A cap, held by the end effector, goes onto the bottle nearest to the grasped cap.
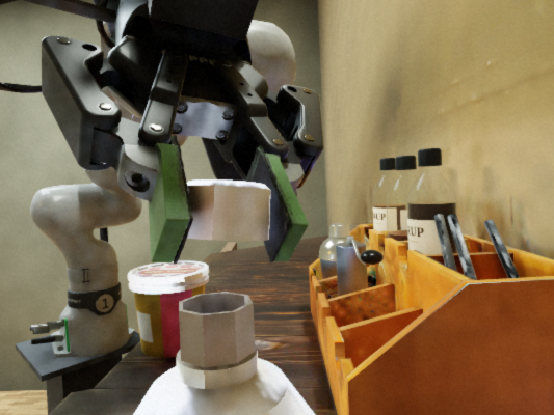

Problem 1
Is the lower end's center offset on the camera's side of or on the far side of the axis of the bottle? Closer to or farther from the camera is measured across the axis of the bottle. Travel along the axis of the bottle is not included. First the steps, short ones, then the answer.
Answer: Lower end at (224, 238), bottle at (215, 302)
Gap along the axis ≈ 22.1 mm
Pushed straight on, it lands at (227, 296)
Its miss has a component of 4.3 px away from the camera
Scale that way ≈ 0.8 px/mm
Offset = 4.3 / 0.8 = 5.4 mm
So: far side

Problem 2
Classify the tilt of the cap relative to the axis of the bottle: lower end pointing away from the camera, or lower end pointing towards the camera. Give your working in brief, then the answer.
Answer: If it were straight, the cap would be seen about 82° from end-on
It's seen about 87° from end-on
Its upper end leans 87 - 82 = 5° away from the camera, so its lower end points towards the camera
So: towards
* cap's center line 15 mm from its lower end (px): (226, 198)
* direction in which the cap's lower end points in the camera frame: [-0.04, 1.00, -0.08]
